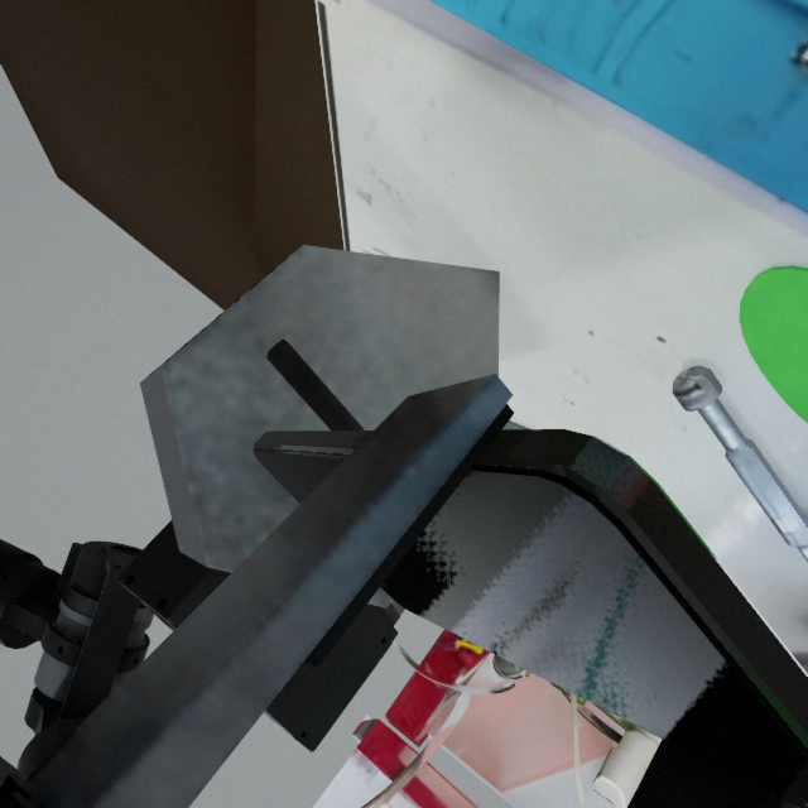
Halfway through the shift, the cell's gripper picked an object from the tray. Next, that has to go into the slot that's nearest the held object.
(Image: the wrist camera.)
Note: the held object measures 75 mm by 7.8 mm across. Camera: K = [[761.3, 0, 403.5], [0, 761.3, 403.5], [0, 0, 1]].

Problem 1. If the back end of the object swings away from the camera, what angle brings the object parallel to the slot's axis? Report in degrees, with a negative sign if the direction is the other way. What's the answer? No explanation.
1
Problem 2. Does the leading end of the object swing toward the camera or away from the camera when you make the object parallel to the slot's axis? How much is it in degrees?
toward, 1 degree
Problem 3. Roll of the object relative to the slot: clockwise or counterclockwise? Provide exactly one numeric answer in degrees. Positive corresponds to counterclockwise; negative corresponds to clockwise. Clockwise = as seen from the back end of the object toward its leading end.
1
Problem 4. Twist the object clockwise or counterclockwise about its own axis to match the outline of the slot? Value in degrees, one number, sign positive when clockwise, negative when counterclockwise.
1
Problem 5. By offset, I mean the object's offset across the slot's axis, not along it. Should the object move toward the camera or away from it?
away
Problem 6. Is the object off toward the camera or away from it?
toward
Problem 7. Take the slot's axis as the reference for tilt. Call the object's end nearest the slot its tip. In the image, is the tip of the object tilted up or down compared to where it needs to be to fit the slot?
up
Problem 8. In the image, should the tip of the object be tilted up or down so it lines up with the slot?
down
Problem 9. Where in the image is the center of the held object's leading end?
(332, 521)
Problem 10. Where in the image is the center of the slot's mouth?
(345, 427)
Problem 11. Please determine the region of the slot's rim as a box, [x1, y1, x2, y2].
[267, 340, 419, 509]
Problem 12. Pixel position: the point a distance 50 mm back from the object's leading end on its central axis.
(396, 542)
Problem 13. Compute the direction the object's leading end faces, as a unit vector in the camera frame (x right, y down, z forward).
[-0.42, 0.03, 0.91]
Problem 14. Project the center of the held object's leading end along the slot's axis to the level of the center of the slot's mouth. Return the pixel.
(310, 517)
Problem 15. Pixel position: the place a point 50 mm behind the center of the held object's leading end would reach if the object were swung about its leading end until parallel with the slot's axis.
(400, 533)
